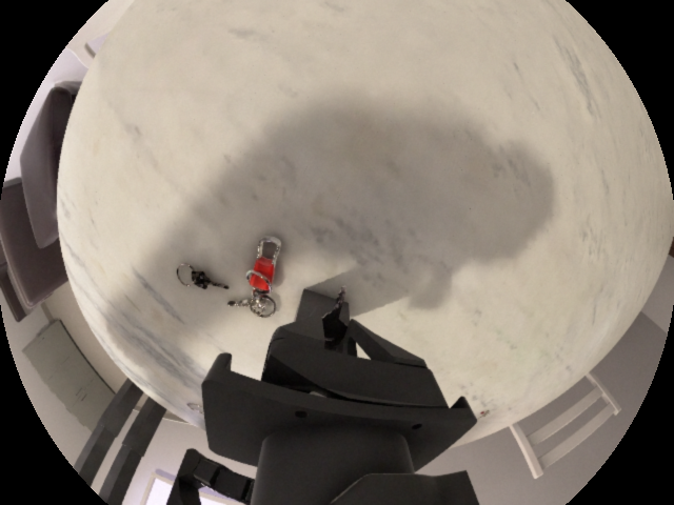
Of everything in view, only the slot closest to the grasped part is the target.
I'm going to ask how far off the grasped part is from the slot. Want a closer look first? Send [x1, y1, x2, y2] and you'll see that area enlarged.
[260, 260, 370, 370]
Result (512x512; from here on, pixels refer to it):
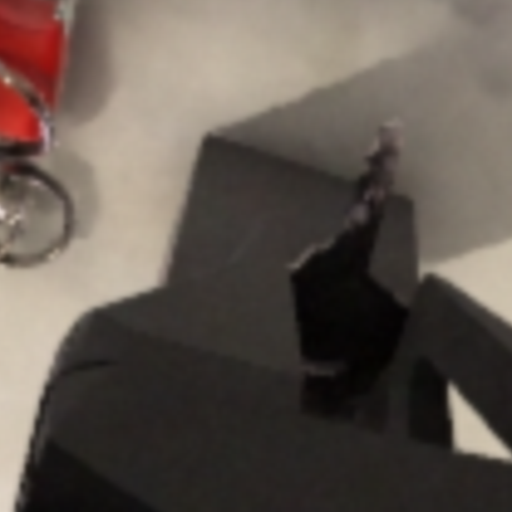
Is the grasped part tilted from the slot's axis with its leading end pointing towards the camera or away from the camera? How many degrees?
20° towards
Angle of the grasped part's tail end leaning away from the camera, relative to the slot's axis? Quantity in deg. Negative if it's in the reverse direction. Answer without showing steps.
20
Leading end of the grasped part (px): (303, 389)
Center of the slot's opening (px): (283, 393)
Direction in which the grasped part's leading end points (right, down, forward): [-0.31, 0.95, -0.01]
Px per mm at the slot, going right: 6.3
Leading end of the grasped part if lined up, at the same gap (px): (287, 383)
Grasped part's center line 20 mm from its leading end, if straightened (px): (347, 300)
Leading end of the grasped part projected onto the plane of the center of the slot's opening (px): (299, 399)
